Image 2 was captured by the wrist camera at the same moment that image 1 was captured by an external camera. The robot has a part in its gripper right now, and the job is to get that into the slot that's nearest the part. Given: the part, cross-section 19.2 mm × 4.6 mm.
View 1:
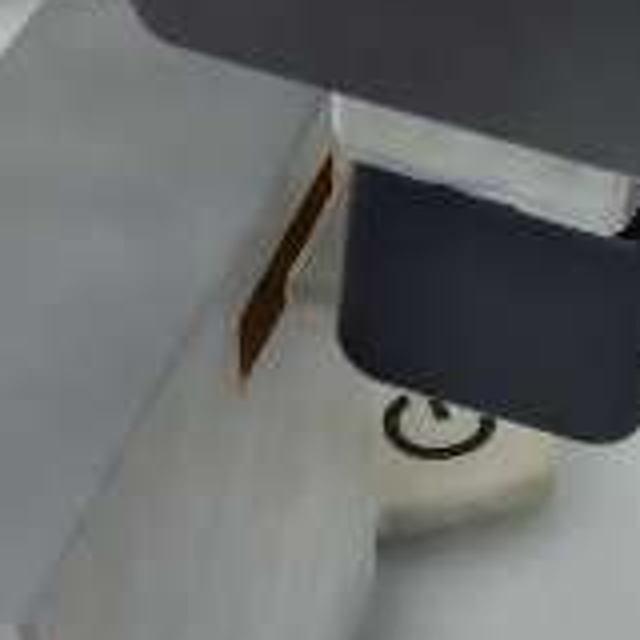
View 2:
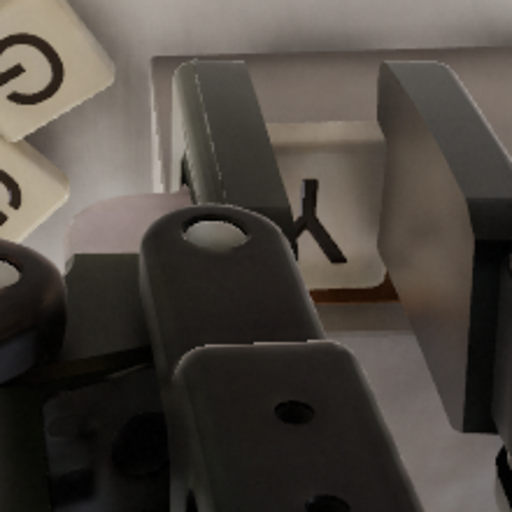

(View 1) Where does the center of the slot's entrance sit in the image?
(289, 262)

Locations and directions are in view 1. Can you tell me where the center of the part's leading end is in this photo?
(328, 218)

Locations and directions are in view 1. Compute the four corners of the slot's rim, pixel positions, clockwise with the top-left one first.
(331, 147), (334, 209), (242, 387), (237, 323)

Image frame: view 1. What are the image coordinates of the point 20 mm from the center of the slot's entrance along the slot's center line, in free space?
(558, 311)

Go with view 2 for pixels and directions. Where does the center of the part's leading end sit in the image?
(295, 281)

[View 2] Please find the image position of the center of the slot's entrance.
(332, 286)

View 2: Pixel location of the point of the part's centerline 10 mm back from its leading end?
(300, 205)

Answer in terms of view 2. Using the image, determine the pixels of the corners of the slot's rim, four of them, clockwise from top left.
(237, 272), (419, 268), (430, 300), (242, 304)

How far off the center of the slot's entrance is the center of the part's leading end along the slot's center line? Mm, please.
1.6 mm

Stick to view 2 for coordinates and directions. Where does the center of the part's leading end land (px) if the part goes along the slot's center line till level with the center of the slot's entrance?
(295, 293)

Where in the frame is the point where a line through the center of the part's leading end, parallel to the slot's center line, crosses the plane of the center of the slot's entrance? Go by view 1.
(307, 214)

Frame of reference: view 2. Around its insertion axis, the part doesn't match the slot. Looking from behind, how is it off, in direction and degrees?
Counter-clockwise by 5°

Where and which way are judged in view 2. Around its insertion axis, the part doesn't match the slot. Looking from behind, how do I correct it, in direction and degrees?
Clockwise by 5°

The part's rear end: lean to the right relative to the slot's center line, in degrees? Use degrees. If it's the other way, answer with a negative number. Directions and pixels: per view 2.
3

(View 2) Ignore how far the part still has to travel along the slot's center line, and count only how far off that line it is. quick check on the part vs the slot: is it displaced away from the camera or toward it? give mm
toward the camera, 1.8 mm

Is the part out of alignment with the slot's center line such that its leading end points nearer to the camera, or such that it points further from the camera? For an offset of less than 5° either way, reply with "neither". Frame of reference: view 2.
neither

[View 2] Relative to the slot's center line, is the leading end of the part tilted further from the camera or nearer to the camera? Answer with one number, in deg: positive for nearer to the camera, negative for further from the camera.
-2
